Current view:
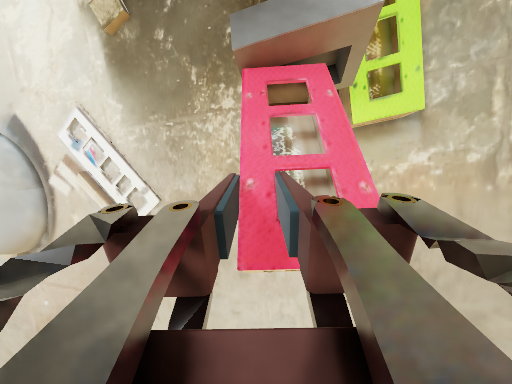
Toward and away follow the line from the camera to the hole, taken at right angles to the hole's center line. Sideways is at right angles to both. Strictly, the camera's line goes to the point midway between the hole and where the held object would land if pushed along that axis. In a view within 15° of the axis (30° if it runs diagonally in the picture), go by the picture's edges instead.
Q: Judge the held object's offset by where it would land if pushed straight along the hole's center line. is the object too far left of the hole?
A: yes

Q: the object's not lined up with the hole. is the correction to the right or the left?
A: to the right

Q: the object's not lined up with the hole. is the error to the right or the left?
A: to the left

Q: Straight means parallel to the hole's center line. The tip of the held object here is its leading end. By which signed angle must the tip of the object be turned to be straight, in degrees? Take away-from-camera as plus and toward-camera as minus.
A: -12°

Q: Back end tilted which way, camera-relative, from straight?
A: Toward the camera.

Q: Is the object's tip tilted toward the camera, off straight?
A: No.

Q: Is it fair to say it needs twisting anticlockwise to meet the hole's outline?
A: Yes

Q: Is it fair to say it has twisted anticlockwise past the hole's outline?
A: No
